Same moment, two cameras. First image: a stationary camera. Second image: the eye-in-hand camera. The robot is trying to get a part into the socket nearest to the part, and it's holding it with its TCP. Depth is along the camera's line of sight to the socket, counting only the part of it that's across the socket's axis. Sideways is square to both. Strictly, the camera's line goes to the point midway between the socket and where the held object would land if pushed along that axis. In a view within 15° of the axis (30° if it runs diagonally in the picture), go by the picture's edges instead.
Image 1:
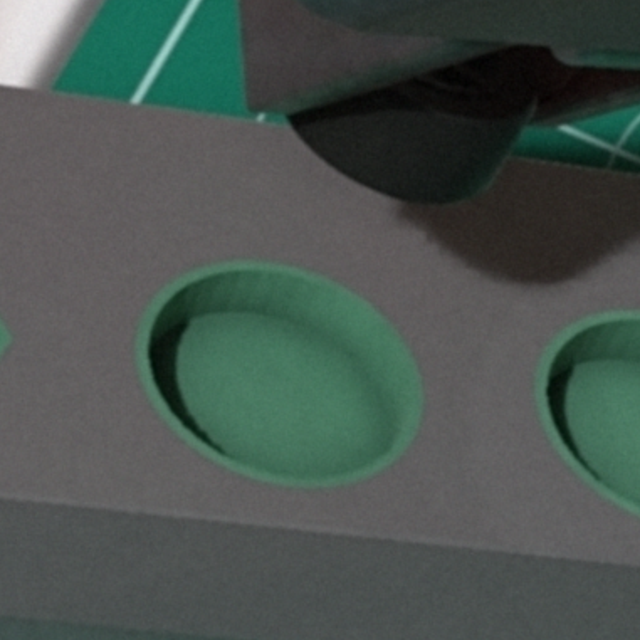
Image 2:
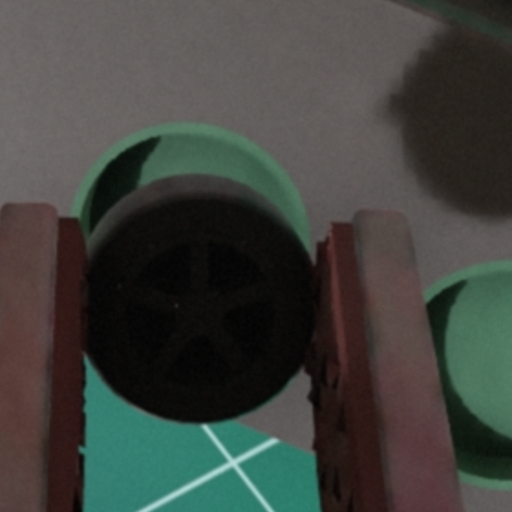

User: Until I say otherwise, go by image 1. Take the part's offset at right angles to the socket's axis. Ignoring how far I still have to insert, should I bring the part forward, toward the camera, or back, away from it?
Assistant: I should bring it forward.
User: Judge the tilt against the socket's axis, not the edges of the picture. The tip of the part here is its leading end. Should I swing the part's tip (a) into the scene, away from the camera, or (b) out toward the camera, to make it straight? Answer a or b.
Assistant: a
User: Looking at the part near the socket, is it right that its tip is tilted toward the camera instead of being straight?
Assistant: Yes
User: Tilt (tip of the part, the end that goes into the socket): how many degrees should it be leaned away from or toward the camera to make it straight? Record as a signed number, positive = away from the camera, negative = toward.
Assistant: 9.7°
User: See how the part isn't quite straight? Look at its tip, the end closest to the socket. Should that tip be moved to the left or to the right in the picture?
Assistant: Right
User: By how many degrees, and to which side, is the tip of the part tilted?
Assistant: 6.2° to the left
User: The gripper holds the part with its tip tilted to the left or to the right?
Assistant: The tip is tilted to the left.
